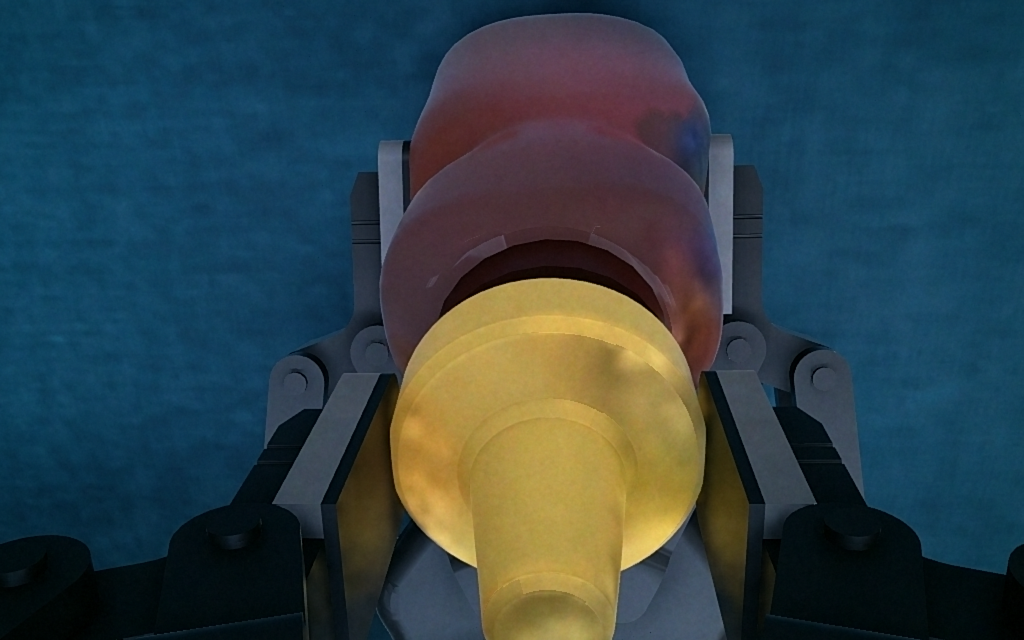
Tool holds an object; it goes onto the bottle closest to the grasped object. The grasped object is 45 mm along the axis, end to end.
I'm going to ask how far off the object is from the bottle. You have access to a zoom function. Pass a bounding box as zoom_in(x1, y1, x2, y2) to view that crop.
zoom_in(270, 80, 820, 630)
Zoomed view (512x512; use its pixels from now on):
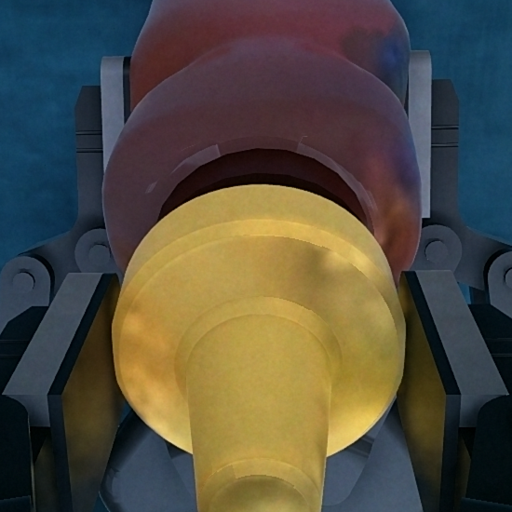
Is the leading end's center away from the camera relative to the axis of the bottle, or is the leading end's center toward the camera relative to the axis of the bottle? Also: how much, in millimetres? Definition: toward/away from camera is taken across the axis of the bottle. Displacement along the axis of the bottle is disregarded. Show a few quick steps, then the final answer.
Leading end at (258,307), bottle at (261,274)
Gap along the axis ≈ 9.6 mm
Pushed straight on, it lands at (259,272)
Its miss has a component of 1.8 px toward the camera
Scale that way ≈ 5.2 px/mm
Offset = 1.8 / 5.2 = 0.3 mm
Answer: toward, 0.3 mm
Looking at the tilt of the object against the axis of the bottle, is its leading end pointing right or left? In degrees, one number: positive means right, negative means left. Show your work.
Leading end at (258,307)
30 mm back along its center line: (257,437)
If it were straight, that would be at (255,446)
The difference has a component of 2.2 px right
At about 8.04 px/mm, that's 2.2 / 8.04 = 0.3 mm
Its tail end leans asin(0.3 / 30) = 1° that way, so its leading end points left
Answer: -1
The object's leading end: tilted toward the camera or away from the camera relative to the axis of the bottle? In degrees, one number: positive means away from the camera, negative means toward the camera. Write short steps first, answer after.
Leading end at (258,307)
30 mm back along its center line: (257,437)
If it were straight, that would be at (255,446)
The difference has a component of 8.8 px toward the camera
At about 6.01 px/mm, that's 8.8 / 6.01 = 1.5 mm
Its tail end leans asin(1.5 / 30) = 3° that way, so its leading end points away from the camera
Answer: 3
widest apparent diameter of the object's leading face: 273 px
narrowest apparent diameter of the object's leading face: 232 px
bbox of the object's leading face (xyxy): [121, 183, 394, 416]
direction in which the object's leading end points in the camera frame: [0.03, -0.46, 0.89]
